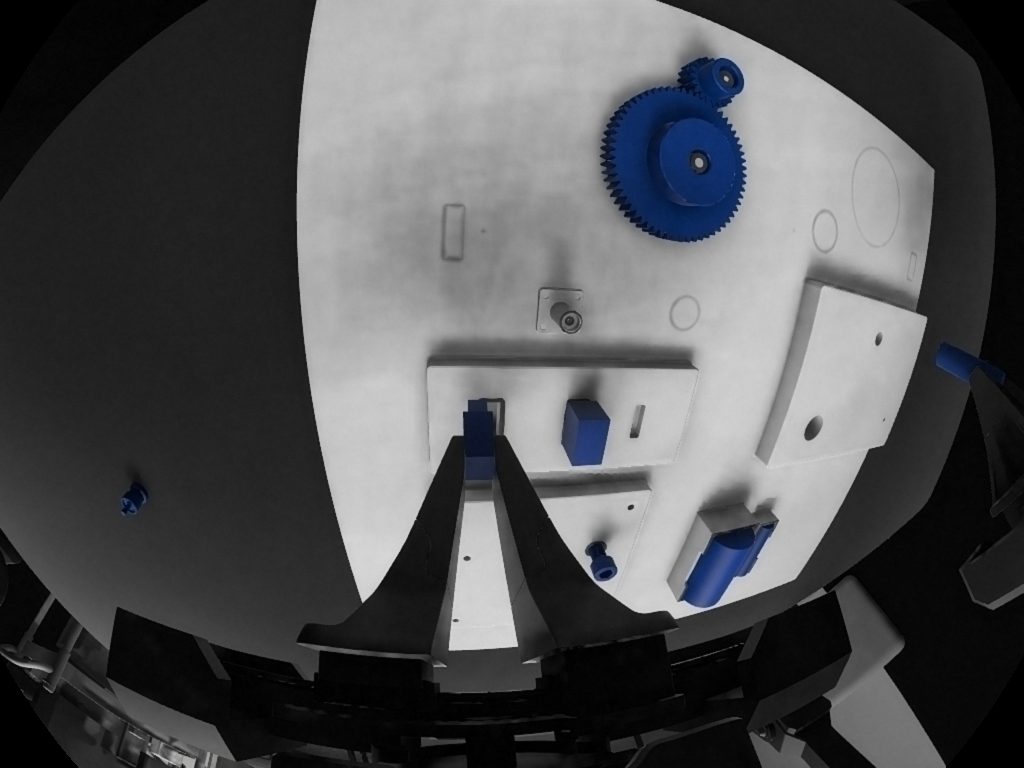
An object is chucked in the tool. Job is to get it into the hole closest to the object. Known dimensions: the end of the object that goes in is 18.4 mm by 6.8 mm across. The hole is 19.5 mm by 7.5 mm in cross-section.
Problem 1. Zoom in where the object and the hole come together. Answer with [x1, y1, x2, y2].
[400, 350, 560, 510]
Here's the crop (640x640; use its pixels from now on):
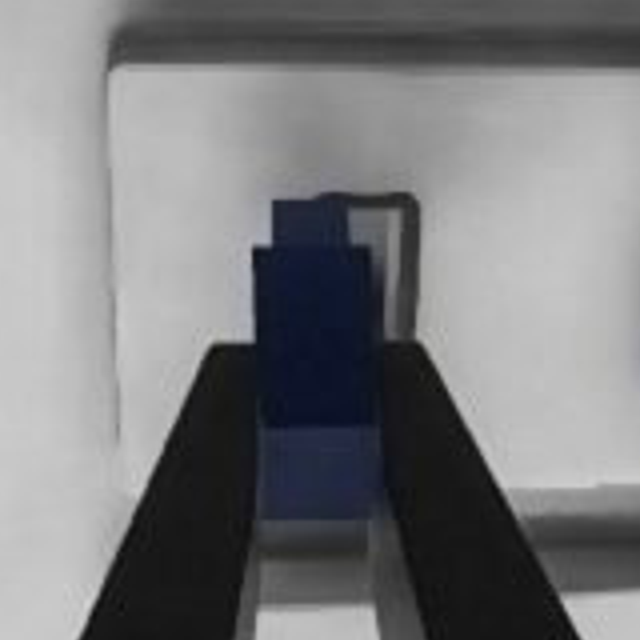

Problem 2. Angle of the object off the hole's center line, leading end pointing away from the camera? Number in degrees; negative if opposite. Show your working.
If it were straight, the object would be seen about 30° from end-on
It's seen about 34° from end-on
Its rear end leans 34 - 30 = 4° farther from the camera, so its leading end points closer to the camera
Final answer: -4

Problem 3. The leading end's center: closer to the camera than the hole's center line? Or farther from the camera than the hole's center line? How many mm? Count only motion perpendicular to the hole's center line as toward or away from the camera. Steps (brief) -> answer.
Leading end at [308, 284], hole at [361, 295]
Gap along the axis ≈ 11.0 mm
Pushed straight in, it lands at [301, 229]
Its miss has a component of 74.6 px closer to the camera
Scale that way ≈ 8.84 px/mm
Offset = 74.6 / 8.84 = 8.4 mm
Final answer: 8.4 mm closer

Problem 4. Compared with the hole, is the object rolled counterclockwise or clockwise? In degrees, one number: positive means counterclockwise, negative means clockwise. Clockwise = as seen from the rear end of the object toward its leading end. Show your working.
Across its leading end, its midline runs from [271, 284] to [345, 284]
Matched to the hole, that would run from [271, 284] to [345, 285]
So it's rolled about 2° counterclockwise
Final answer: 2

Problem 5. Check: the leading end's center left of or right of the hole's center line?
Left

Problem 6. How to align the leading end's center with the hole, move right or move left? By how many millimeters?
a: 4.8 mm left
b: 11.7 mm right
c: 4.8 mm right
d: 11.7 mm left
c

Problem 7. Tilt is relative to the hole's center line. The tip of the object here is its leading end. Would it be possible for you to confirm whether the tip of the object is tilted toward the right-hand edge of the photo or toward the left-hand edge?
It is tilted toward the right-hand edge.

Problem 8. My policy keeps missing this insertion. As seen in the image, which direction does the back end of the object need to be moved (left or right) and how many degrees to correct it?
Right, 3 degrees

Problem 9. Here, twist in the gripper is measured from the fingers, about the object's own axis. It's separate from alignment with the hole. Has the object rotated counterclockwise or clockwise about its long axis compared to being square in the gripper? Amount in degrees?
1° counterclockwise
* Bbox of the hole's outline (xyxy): [321, 208, 403, 377]
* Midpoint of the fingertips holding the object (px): [303, 373]
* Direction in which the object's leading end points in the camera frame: [-0.10, -0.48, 0.87]
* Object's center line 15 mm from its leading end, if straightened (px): [320, 372]
